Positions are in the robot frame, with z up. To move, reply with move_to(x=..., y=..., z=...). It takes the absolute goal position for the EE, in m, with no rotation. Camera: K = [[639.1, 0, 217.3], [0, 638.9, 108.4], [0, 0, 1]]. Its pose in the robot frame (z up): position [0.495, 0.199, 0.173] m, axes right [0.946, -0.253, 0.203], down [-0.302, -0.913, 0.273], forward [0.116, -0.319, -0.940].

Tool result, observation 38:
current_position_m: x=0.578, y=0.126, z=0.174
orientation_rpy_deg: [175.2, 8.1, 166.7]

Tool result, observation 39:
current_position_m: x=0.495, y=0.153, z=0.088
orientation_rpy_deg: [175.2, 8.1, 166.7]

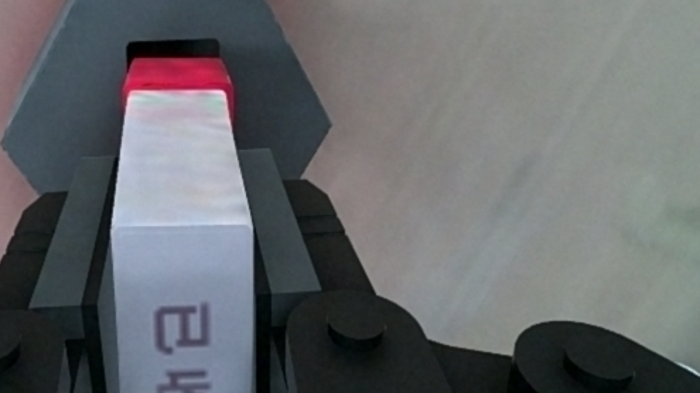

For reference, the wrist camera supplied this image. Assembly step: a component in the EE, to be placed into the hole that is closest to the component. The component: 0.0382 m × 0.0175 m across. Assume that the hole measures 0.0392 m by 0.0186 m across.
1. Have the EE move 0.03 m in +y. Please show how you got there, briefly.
Now at x=0.495, y=0.153, z=0.088
Move by x=0.000, y=0.030, z=0.000
x: 0.495 + 0.000 = 0.495
y: 0.153 + 0.030 = 0.183
z: 0.088 + 0.000 = 0.088
Answer: move_to(x=0.495, y=0.183, z=0.088)
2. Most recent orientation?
[175.2, 8.1, 166.7]
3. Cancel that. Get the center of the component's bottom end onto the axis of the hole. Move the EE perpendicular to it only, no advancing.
move_to(x=0.496, y=0.155, z=0.088)
